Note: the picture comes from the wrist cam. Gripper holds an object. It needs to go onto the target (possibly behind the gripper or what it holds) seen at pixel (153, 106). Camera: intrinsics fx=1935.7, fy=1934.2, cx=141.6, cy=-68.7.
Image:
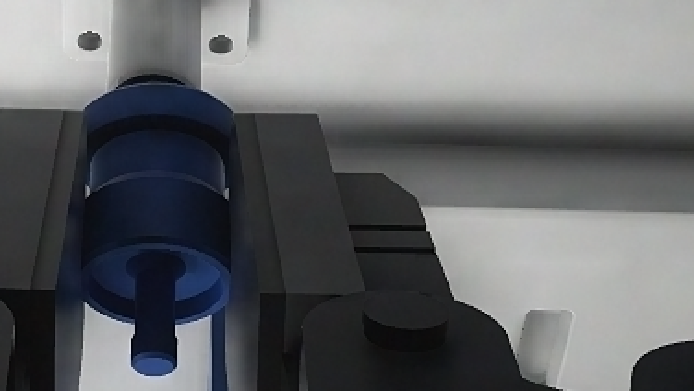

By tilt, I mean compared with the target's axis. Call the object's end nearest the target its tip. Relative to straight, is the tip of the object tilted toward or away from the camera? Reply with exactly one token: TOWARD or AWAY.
TOWARD
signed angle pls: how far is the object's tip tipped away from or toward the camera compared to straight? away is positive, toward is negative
-8.7°
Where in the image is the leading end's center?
[158, 130]
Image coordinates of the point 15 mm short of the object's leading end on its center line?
[155, 283]
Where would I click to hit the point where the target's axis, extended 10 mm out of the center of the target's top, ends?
[150, 192]
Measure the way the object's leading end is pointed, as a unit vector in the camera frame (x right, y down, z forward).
[0.02, -0.75, 0.66]
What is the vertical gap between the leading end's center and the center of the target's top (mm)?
2.9 mm
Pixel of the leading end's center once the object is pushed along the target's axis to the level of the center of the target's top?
[158, 106]
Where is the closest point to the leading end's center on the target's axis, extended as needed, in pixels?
[152, 130]
